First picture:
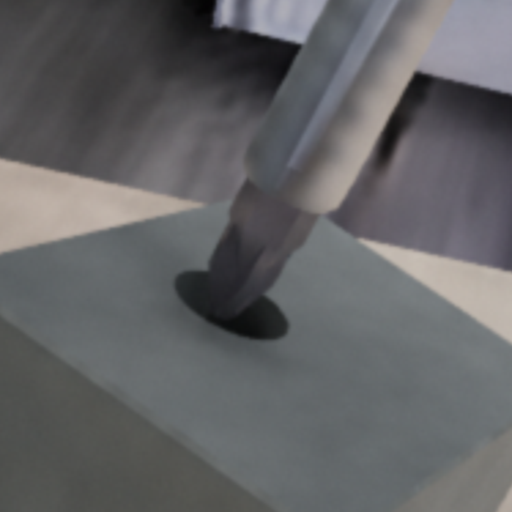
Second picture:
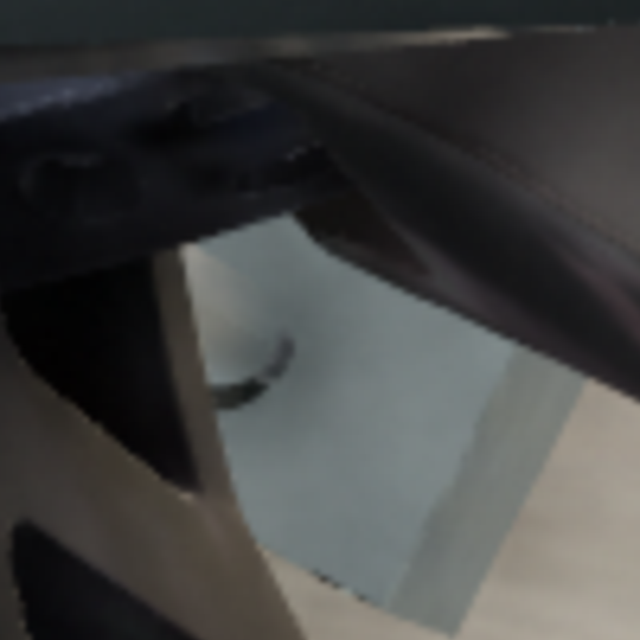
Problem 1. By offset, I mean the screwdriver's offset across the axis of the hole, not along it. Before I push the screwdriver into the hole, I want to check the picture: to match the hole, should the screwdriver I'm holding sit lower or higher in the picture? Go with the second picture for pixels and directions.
higher
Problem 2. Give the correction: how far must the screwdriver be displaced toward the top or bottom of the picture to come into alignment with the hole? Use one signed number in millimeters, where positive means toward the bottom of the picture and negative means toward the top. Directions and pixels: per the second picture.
-1 mm
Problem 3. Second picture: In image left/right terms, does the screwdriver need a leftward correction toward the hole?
Yes
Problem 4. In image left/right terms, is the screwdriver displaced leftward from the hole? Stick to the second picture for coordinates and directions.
No
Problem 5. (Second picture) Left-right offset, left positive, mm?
-6 mm
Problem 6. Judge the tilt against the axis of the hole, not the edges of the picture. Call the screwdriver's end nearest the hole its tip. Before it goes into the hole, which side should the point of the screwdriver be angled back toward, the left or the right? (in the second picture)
It should be angled back toward the left.
